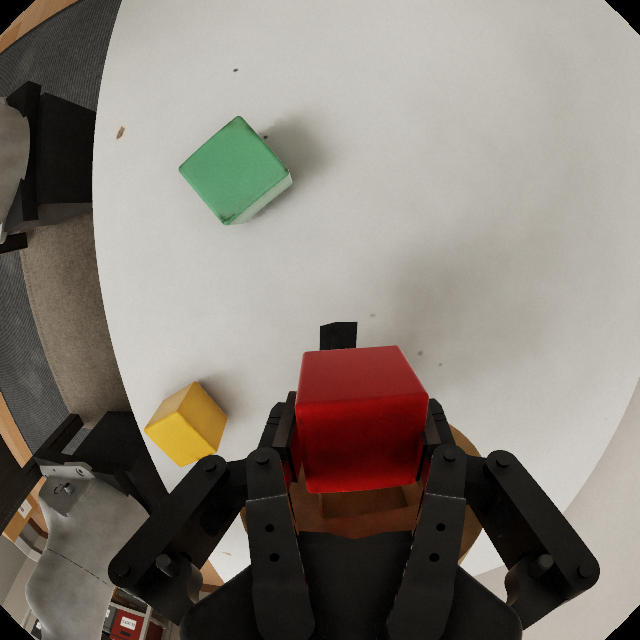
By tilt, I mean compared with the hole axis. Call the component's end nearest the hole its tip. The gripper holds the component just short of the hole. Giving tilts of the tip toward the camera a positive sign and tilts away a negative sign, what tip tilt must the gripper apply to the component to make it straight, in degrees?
-2°

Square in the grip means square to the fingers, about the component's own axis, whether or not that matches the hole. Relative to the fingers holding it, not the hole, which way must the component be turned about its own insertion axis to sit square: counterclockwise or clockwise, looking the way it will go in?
Clockwise

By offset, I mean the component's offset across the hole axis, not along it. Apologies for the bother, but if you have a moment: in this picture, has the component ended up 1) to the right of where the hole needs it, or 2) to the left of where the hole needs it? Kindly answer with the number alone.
2

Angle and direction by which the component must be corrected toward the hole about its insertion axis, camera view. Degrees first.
3° counterclockwise

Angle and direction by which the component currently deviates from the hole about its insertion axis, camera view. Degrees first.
3° clockwise
